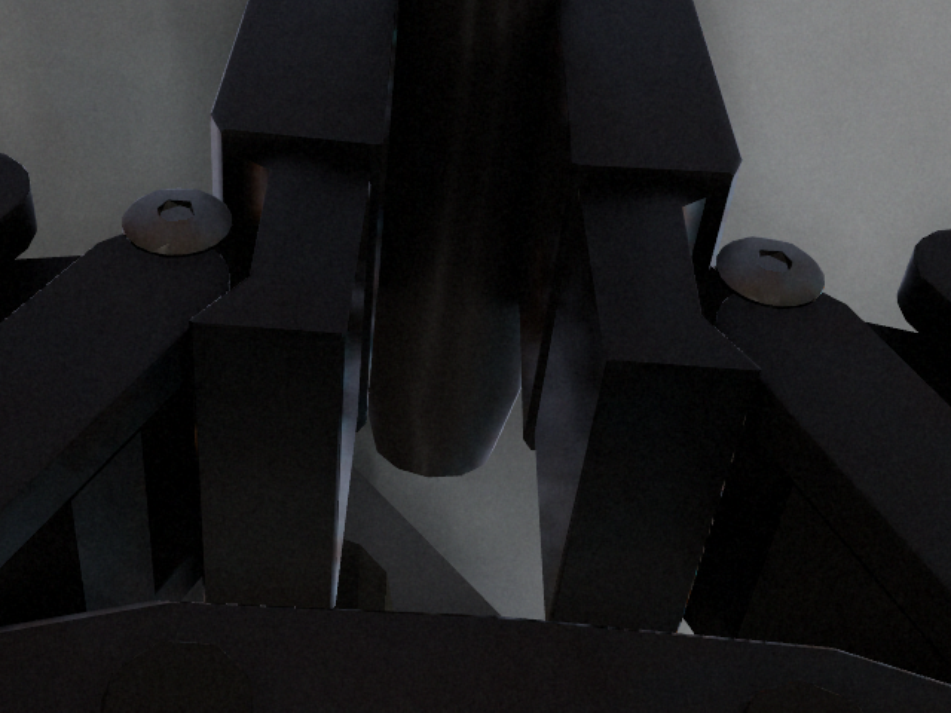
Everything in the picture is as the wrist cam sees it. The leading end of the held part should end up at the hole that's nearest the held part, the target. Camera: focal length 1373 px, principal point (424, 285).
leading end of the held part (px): (432, 451)
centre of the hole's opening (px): (306, 599)
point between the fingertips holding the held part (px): (465, 71)
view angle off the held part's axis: 53°
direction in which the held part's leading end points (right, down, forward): [-0.08, 0.86, 0.51]
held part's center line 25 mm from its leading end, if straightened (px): (460, 137)
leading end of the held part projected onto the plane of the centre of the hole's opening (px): (417, 613)
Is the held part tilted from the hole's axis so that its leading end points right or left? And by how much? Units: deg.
left, 1°
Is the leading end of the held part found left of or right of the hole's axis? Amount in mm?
right, 8 mm
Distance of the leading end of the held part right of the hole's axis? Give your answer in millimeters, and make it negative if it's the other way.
8
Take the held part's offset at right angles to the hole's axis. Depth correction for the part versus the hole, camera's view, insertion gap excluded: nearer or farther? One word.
farther
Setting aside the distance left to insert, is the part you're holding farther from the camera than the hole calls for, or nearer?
Nearer
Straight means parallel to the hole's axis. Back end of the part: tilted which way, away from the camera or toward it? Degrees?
Away from the camera, 11°
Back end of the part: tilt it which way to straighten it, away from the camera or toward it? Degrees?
Toward the camera, 11°
